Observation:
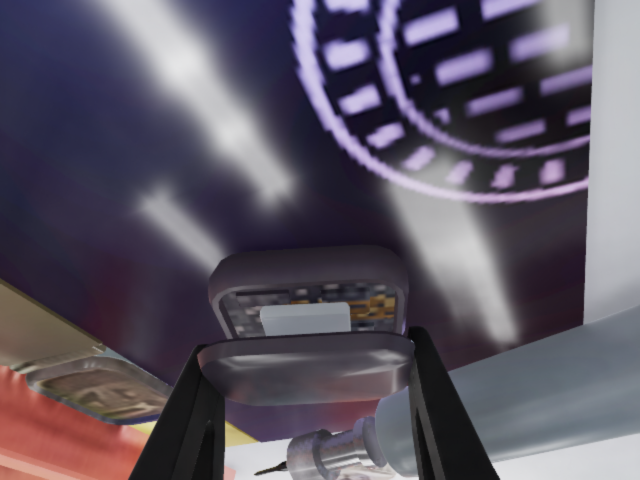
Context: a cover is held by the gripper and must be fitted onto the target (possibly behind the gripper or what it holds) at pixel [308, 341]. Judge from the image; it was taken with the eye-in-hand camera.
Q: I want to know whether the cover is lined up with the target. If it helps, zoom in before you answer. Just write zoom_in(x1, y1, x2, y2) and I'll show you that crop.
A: zoom_in(130, 180, 430, 480)
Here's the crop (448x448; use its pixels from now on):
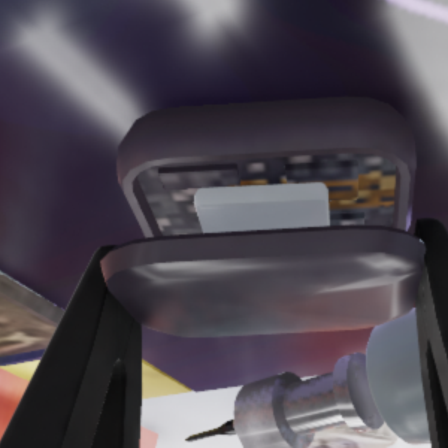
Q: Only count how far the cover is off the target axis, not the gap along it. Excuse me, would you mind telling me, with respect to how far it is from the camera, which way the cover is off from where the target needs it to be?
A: Too near the camera
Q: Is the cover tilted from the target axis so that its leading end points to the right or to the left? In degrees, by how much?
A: Left, 1°
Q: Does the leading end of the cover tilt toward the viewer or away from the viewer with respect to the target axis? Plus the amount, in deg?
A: Toward, 6°
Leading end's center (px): (268, 275)
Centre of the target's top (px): (267, 241)
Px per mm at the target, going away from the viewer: 2.9
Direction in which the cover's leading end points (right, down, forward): [-0.03, -0.85, 0.53]
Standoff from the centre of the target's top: 10 mm
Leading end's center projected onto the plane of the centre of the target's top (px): (268, 213)
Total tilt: 6°
